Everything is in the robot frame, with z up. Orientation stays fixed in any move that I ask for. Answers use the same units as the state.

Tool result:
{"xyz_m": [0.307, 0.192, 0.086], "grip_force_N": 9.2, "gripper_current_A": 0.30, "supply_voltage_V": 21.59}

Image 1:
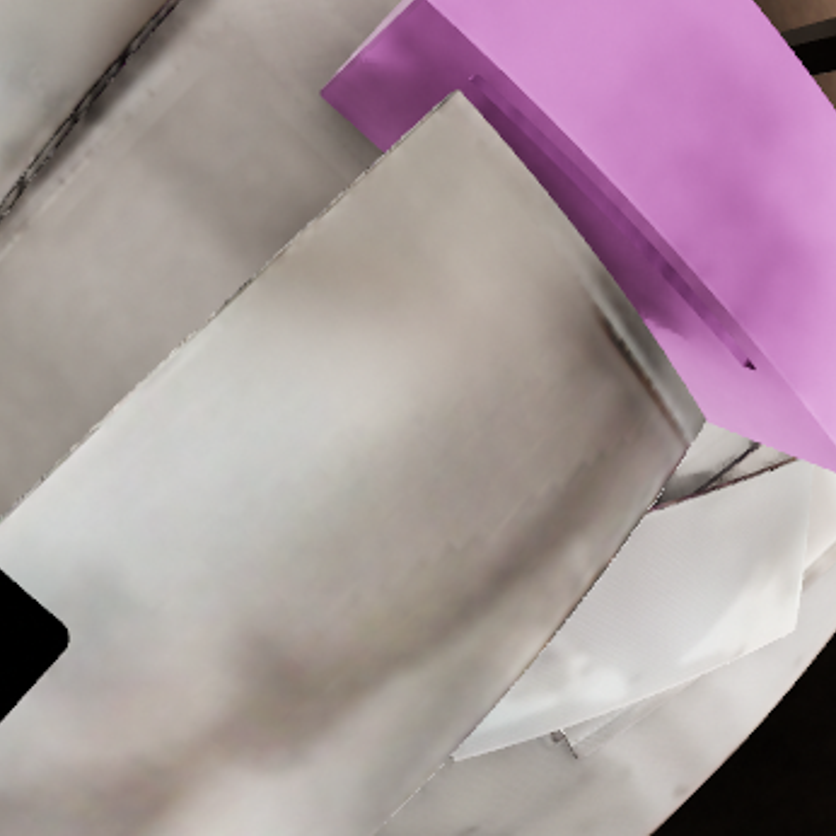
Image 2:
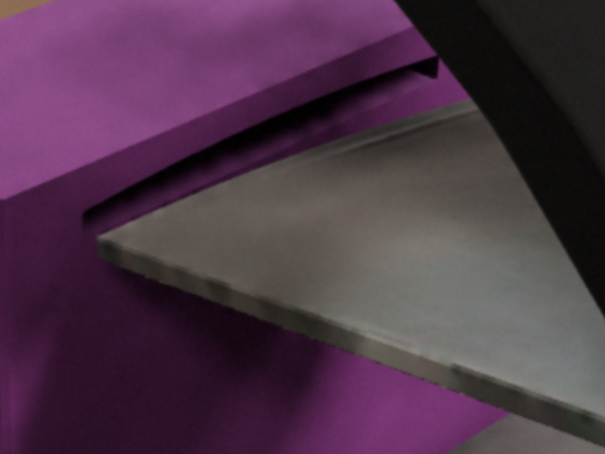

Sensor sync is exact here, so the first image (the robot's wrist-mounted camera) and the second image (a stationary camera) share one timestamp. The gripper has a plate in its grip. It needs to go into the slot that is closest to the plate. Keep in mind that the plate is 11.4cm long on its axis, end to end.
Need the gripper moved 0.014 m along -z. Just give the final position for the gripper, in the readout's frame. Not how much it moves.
[0.307, 0.192, 0.072]
